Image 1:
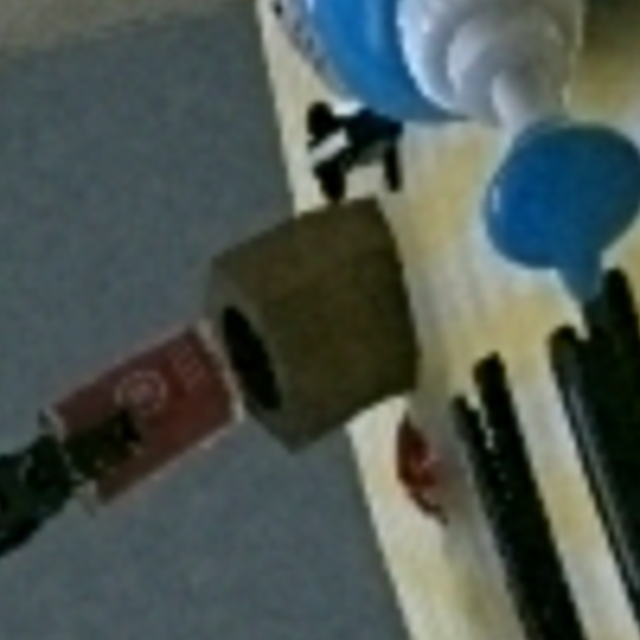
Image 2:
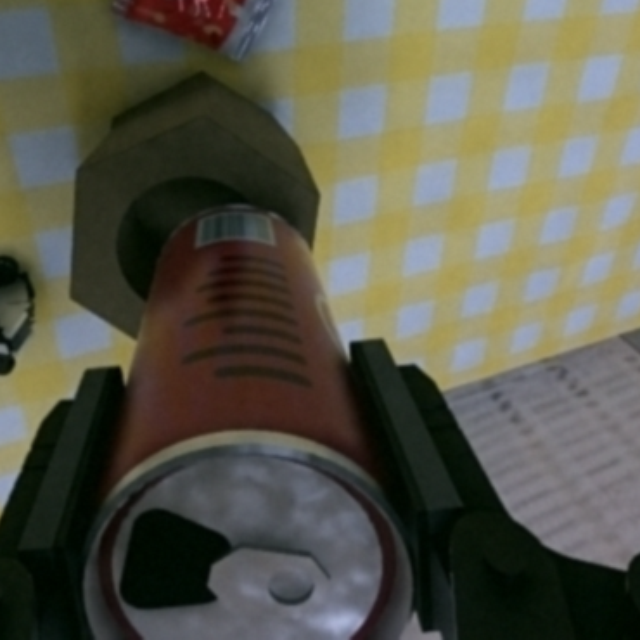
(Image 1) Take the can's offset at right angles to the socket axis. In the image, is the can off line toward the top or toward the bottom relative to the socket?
Toward the top
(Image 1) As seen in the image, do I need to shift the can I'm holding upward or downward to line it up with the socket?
downward
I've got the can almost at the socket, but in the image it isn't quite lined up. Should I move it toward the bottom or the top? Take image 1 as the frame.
bottom
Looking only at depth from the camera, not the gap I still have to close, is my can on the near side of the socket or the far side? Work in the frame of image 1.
It's on the far side.
